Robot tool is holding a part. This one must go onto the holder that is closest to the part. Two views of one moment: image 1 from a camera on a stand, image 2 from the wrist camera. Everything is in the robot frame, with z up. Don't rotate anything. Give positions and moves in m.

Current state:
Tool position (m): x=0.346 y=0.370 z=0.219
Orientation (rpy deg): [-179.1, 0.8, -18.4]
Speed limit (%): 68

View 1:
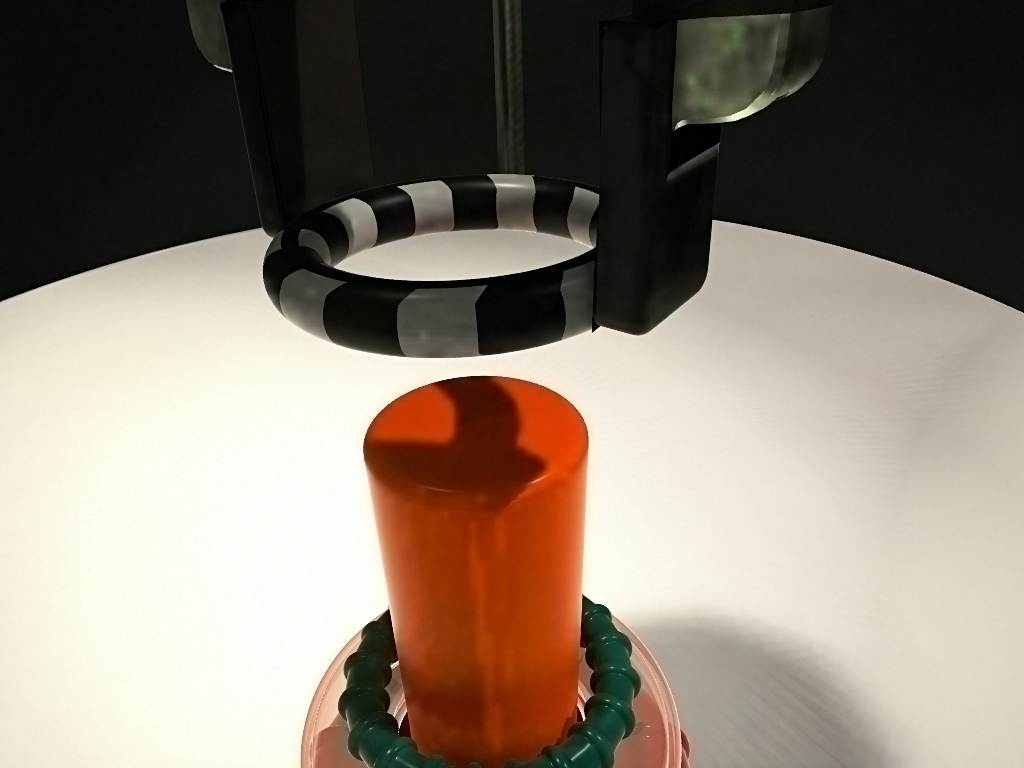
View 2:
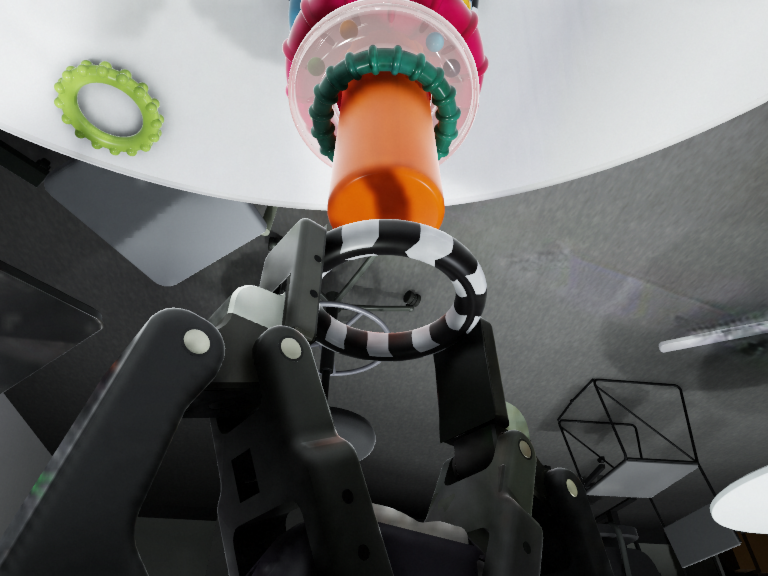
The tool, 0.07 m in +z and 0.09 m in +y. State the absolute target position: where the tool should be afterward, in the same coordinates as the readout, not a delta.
x=0.346 y=0.460 z=0.289
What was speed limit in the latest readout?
68%
